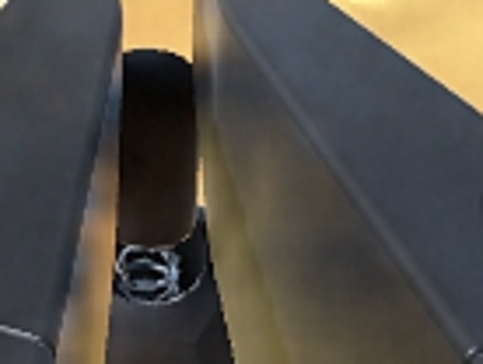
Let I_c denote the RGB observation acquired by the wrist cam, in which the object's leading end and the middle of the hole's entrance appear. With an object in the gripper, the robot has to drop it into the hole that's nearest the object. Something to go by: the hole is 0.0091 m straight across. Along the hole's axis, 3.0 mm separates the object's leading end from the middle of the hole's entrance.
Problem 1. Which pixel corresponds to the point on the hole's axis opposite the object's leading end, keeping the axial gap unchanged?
[146, 224]
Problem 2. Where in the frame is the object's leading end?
[146, 222]
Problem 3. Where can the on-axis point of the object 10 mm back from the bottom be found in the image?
[149, 102]
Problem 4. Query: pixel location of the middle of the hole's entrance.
[147, 249]
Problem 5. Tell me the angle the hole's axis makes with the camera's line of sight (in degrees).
37°
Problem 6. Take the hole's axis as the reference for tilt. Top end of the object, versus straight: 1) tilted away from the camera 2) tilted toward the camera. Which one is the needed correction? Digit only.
2
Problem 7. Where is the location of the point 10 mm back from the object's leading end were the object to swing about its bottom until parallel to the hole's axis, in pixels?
[142, 133]
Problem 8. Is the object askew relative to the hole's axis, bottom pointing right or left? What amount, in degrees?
left, 4°
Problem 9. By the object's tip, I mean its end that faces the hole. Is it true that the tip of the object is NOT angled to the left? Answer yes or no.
no
